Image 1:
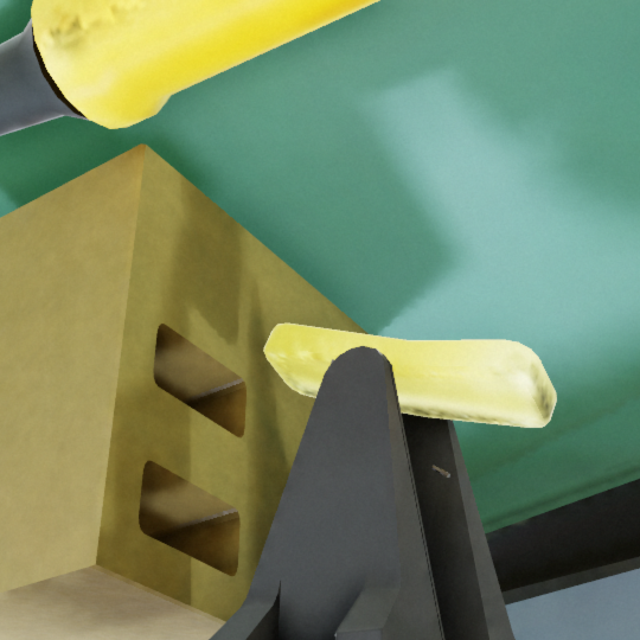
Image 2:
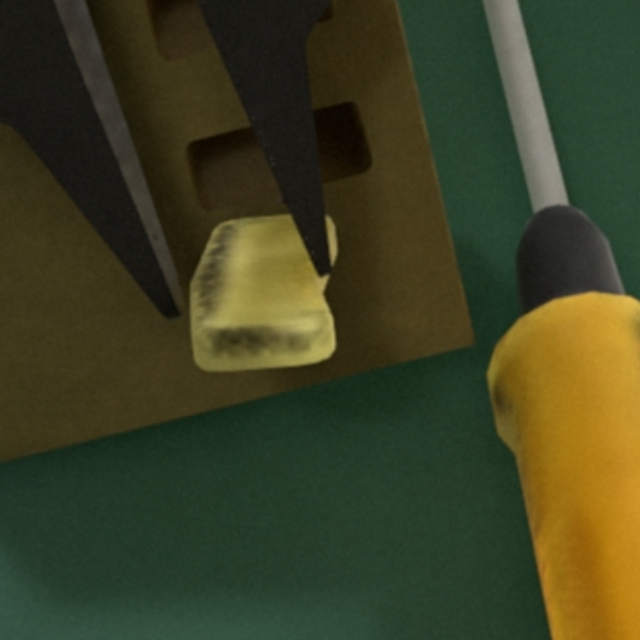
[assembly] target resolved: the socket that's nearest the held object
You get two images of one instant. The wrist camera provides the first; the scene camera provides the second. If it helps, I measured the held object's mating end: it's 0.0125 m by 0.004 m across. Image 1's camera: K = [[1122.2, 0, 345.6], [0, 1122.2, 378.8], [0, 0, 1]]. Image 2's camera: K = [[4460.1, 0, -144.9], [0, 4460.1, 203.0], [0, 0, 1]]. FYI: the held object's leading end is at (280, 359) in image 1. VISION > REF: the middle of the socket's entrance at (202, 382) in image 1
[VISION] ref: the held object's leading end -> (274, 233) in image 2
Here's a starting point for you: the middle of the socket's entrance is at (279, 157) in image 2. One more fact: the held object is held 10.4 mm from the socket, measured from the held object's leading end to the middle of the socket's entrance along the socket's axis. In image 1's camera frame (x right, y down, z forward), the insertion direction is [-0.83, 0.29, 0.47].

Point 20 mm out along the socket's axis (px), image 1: (334, 332)
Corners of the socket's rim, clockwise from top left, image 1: (158, 319), (247, 381), (244, 441), (152, 382)
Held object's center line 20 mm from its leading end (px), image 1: (421, 376)
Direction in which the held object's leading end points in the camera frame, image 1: [-0.83, -0.11, 0.54]
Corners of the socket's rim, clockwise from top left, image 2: (181, 143), (358, 98), (375, 170), (200, 214)
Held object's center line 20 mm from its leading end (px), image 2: (261, 297)
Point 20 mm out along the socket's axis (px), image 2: (311, 282)
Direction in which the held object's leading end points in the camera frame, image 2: [0.15, -0.28, 0.95]
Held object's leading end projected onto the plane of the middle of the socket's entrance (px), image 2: (258, 169)
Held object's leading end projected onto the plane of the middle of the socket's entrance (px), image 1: (214, 383)

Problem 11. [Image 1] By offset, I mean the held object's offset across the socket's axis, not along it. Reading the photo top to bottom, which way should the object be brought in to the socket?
Toward the top

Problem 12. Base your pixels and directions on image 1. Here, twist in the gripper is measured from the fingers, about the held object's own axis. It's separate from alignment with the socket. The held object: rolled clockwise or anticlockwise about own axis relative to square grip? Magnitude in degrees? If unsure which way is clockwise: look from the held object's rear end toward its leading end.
11 degrees clockwise

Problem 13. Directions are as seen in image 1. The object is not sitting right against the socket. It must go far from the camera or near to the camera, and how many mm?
Near to the camera, by 2.3 mm.

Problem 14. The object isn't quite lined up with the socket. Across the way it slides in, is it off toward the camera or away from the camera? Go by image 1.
away

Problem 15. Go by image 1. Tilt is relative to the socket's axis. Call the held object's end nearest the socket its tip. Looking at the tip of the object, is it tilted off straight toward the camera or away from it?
Away

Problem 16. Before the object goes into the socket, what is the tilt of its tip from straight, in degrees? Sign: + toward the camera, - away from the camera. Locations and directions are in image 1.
-9°

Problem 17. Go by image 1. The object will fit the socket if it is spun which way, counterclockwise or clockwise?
counterclockwise

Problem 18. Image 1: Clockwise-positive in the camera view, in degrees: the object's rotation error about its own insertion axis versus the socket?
6°

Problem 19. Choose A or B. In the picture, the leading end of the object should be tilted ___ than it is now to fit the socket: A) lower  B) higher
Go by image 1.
A

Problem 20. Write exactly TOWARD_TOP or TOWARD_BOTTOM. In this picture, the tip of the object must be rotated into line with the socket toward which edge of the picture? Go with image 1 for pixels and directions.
TOWARD_BOTTOM

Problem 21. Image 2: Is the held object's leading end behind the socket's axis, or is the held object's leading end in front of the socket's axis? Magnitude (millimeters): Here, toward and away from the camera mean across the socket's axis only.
0.9 mm behind

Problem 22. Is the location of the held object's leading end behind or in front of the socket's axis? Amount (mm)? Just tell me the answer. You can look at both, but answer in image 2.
0.9 mm behind
